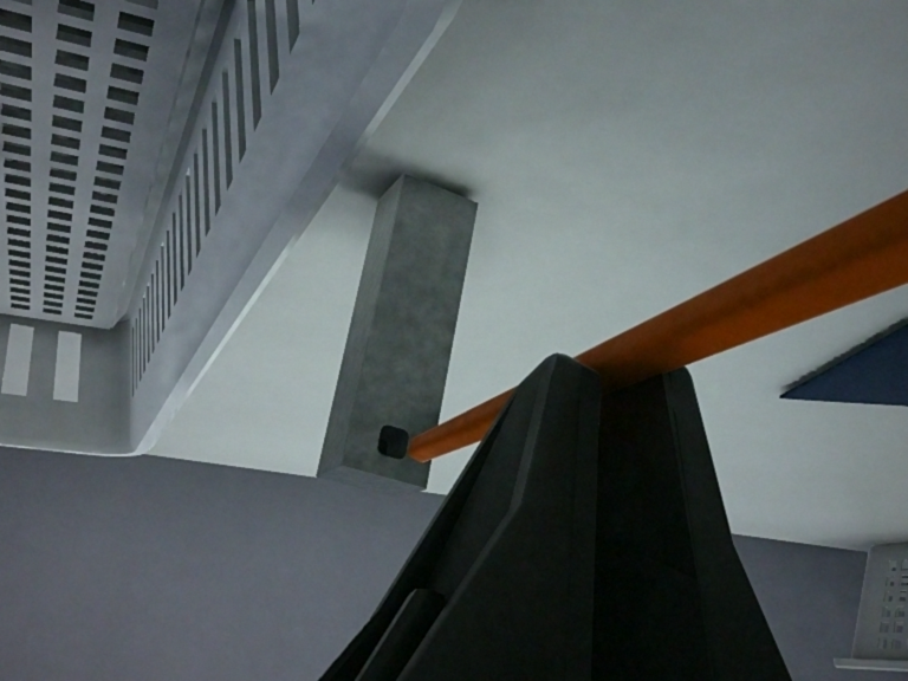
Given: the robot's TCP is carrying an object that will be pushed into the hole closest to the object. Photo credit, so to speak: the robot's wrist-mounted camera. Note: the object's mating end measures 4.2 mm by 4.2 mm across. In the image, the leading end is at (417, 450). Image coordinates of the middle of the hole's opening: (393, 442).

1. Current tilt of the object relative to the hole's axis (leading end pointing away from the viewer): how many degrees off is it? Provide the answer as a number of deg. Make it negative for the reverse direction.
-1
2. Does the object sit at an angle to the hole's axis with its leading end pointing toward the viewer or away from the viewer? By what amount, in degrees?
toward, 1°
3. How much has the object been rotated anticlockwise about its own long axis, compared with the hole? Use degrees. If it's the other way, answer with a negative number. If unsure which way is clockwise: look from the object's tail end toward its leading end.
-14
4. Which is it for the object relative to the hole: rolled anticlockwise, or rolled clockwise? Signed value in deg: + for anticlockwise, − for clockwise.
-14
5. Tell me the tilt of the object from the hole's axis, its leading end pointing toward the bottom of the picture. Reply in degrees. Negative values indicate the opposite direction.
1
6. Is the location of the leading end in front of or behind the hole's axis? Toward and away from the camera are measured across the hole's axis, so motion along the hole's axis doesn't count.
in front
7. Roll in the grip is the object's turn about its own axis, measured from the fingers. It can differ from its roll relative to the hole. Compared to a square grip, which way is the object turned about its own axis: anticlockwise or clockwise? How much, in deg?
clockwise, 4°
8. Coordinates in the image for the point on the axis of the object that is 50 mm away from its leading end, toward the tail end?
(568, 384)
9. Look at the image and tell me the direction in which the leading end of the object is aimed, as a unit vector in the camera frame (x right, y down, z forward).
[-0.44, 0.28, 0.85]
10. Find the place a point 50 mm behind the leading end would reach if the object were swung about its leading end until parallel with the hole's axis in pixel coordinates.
(565, 392)
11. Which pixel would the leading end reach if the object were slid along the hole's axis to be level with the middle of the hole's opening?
(390, 461)
